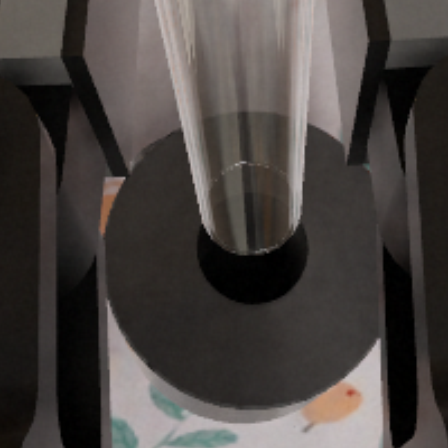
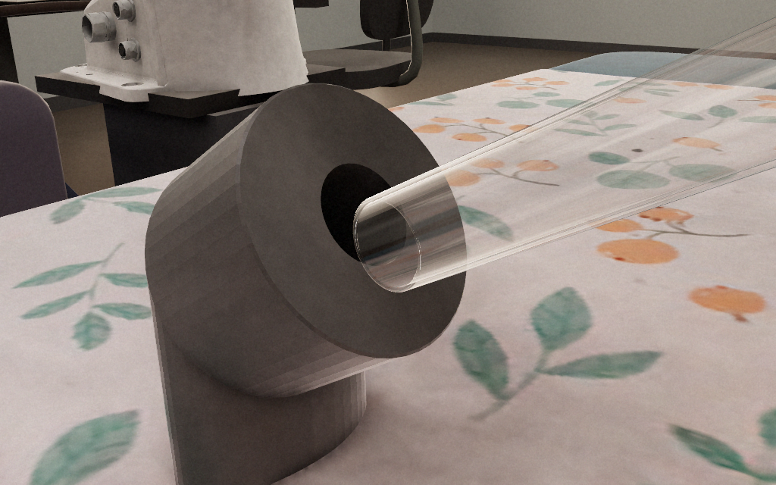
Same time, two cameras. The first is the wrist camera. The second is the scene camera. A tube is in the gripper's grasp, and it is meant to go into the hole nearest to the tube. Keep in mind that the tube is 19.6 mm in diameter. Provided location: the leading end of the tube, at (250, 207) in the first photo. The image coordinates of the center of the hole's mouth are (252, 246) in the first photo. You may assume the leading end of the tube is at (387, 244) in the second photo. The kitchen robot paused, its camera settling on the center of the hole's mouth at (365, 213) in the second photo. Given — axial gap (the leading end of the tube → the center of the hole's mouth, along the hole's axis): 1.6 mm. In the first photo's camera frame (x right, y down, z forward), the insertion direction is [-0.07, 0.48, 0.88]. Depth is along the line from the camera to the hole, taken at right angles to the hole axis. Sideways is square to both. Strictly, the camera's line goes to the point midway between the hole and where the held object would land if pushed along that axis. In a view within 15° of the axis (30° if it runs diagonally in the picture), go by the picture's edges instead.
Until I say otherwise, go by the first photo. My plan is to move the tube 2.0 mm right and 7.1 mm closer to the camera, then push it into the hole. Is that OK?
No. Swing the tube's tail end 5.9° right and 3.1° closer to the camera, pivoting on its leading end. Then make that move, and slide it straight in.
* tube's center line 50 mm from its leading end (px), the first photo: (241, 80)
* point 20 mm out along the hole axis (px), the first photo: (260, 216)
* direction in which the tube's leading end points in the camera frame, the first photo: [0.02, 0.54, 0.84]
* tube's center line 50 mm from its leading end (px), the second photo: (619, 153)
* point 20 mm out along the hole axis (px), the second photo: (434, 174)
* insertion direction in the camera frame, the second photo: [-0.65, 0.33, 0.69]
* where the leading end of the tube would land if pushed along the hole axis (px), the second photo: (382, 247)
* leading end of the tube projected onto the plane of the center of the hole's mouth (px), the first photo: (250, 209)
